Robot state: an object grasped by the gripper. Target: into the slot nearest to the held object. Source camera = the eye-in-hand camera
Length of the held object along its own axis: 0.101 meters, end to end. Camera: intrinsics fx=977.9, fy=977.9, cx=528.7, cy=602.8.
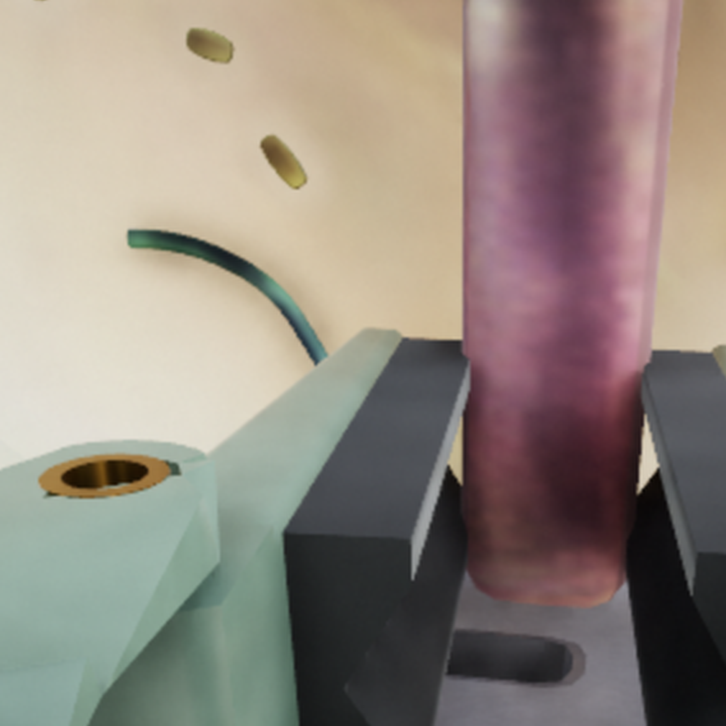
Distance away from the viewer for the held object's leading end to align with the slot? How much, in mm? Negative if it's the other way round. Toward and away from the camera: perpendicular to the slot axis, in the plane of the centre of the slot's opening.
0
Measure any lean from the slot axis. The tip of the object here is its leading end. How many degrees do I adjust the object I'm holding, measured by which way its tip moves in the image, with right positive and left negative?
-4°
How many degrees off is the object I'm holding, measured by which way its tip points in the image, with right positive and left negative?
4°
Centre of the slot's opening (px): [490, 655]
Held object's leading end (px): [549, 598]
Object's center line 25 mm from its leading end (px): [558, 376]
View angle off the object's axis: 63°
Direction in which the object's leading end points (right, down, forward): [-0.03, 0.88, 0.47]
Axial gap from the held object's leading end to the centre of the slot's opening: 8 mm
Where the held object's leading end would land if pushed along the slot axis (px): [542, 659]
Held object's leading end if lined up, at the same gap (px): [495, 594]
